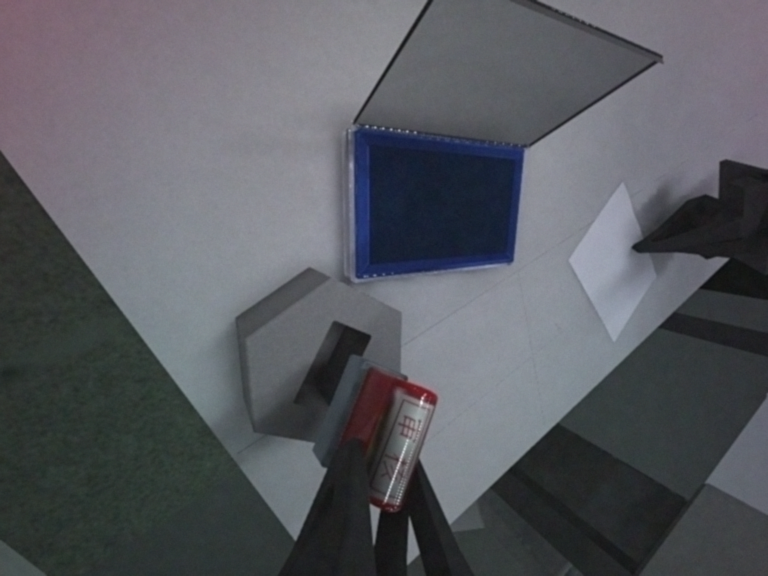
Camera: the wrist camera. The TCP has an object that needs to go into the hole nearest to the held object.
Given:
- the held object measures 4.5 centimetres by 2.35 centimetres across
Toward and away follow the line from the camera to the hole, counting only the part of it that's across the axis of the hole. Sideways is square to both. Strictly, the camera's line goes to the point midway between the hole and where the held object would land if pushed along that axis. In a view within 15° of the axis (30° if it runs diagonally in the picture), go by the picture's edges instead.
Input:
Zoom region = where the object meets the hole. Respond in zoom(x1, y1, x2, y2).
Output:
zoom(200, 246, 530, 576)
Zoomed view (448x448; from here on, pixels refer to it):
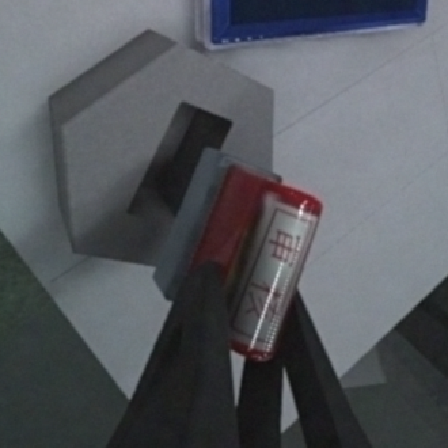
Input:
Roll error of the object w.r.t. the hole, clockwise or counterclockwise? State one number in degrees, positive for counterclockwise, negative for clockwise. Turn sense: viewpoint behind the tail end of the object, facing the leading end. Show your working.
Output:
Across its leading end, its midline runs from [183, 289] to [234, 158]
Matched to the hole, that would run from [185, 289] to [232, 158]
So it's rolled about 2° clockwise
Answer: -2
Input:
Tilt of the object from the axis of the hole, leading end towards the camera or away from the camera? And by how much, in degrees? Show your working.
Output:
Leading end at [209, 221]
50 mm back along its center line: [276, 269]
If it were straight, that would be at [293, 323]
The difference has a component of 40.7 px towards the camera
At about 2.74 px/mm, that's 40.7 / 2.74 = 14.9 mm
Its tail end leans asin(14.9 / 50) = 17° that way, so its leading end points away from the camera
Answer: 17° away
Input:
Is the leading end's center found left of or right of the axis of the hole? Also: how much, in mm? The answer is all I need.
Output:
5.4 mm left
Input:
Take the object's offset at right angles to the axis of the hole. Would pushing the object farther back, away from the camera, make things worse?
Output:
Yes
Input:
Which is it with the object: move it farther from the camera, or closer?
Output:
Move it closer to the camera, 4.6 mm.
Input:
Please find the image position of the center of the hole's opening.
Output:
[181, 165]
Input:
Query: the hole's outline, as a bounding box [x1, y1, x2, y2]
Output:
[125, 100, 234, 227]
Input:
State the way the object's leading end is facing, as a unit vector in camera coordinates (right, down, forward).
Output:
[-0.40, 0.09, 0.91]
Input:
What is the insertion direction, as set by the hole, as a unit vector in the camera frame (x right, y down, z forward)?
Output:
[-0.49, -0.21, 0.85]
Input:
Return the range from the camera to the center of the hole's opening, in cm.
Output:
19.1 cm
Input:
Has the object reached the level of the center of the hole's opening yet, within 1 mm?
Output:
No
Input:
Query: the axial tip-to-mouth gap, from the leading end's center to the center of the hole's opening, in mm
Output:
30.1
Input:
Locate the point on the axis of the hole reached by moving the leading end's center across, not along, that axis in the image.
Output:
[214, 201]
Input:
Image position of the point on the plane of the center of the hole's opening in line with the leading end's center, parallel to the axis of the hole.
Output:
[177, 182]
